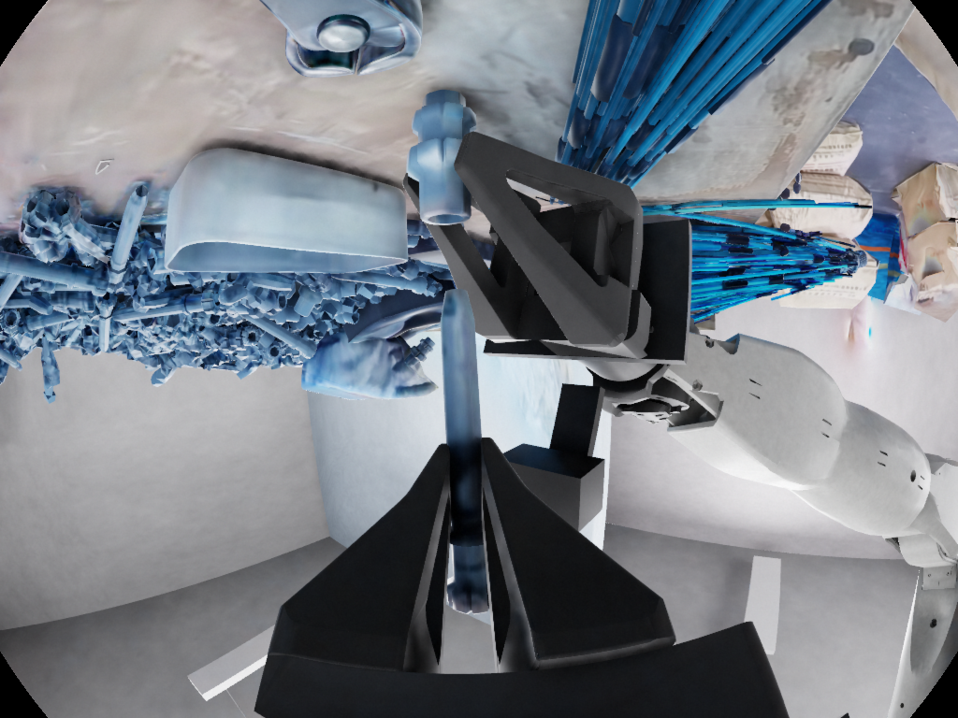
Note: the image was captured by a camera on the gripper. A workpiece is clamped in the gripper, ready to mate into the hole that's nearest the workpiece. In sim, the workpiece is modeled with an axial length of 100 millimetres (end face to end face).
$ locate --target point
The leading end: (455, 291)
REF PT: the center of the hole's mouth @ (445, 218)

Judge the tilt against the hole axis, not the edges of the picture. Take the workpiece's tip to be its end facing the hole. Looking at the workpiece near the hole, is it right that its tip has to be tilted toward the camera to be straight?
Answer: Yes

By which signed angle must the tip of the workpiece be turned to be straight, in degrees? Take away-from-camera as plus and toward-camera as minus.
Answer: -11°

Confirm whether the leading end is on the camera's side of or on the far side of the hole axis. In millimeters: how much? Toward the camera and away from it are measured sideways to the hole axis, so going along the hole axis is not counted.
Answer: 6 mm to the far side

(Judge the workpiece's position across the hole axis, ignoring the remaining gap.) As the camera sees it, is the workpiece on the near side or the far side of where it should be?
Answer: the far side
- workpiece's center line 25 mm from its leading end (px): (460, 373)
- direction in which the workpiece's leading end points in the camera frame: [-0.06, -0.99, 0.09]
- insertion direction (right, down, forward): [-0.04, -0.99, -0.10]
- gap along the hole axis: 22 mm
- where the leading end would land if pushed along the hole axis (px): (453, 223)
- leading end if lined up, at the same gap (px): (448, 290)
